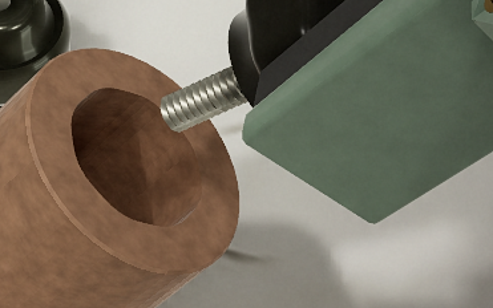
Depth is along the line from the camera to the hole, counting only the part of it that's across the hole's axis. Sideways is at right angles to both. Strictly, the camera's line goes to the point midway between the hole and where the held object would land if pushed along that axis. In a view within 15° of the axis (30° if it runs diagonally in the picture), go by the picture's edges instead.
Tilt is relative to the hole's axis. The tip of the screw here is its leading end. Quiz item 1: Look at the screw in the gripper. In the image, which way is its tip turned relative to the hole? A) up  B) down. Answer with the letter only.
A
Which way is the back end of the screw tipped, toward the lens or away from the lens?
Away from the lens
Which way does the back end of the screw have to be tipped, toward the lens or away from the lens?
Toward the lens
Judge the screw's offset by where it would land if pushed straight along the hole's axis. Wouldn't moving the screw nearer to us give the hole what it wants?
No
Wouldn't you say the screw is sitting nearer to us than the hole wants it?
Yes
